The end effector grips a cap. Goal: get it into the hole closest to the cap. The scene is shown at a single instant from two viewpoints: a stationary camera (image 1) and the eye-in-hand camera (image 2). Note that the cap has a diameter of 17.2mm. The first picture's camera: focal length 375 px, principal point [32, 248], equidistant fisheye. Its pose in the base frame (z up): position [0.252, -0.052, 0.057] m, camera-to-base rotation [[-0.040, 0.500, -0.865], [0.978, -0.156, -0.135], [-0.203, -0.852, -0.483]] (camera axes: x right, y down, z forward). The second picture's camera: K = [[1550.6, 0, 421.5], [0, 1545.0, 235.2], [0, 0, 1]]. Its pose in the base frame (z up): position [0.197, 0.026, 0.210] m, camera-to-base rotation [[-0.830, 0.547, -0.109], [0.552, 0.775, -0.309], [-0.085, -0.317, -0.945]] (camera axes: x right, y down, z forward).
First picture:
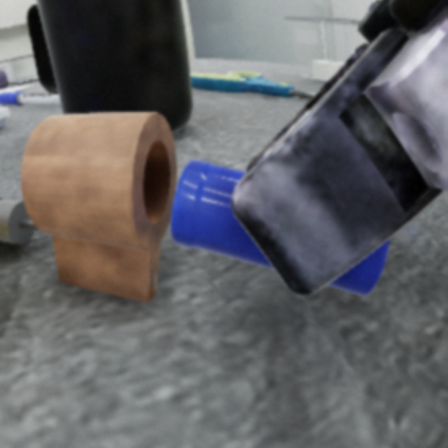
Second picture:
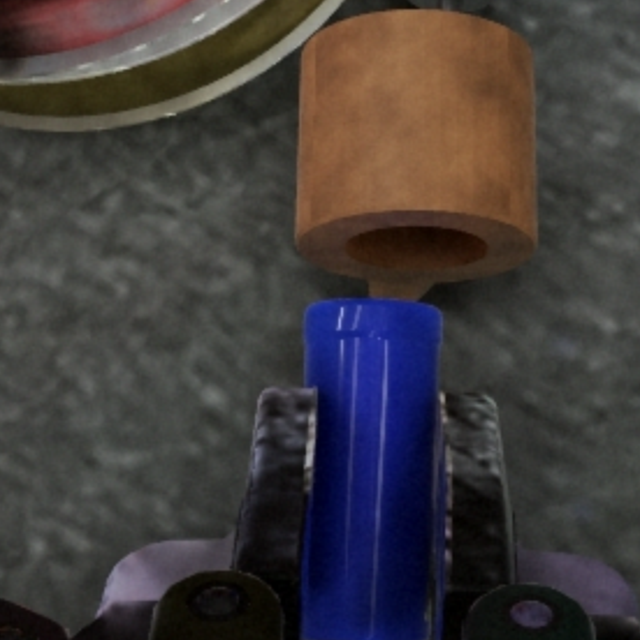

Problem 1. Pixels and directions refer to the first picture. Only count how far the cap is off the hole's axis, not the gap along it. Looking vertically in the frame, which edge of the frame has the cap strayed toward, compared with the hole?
The bottom edge
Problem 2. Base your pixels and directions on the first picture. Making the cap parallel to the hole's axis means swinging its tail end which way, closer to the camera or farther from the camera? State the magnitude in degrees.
closer, 1°
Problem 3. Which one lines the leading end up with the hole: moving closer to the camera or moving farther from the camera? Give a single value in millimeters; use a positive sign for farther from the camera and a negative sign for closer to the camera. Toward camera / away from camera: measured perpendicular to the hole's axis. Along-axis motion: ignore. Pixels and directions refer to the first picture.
4
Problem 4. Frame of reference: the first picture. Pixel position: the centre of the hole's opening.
[158, 181]
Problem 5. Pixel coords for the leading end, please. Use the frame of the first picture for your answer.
[182, 201]
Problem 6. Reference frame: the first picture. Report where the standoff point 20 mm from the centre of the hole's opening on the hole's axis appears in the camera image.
[249, 190]
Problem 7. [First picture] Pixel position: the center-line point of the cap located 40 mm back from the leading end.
[373, 254]
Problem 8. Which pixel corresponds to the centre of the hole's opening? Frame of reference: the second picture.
[416, 249]
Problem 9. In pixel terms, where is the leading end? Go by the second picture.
[373, 307]
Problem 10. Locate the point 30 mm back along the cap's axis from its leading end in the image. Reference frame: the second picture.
[366, 552]
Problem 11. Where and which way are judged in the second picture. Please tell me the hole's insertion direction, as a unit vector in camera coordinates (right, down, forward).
[0.00, -0.95, 0.32]
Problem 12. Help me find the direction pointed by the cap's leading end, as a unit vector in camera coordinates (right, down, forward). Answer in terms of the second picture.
[0.02, -0.98, 0.20]
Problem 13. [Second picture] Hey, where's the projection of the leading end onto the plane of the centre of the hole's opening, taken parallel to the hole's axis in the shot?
[374, 253]
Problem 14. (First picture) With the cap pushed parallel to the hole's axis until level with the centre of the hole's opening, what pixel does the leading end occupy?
[150, 197]
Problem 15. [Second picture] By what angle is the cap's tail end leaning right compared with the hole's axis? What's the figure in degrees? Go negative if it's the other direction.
-1
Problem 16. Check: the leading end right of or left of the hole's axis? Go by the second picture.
left
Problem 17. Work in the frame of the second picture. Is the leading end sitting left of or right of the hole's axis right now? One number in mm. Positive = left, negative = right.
5
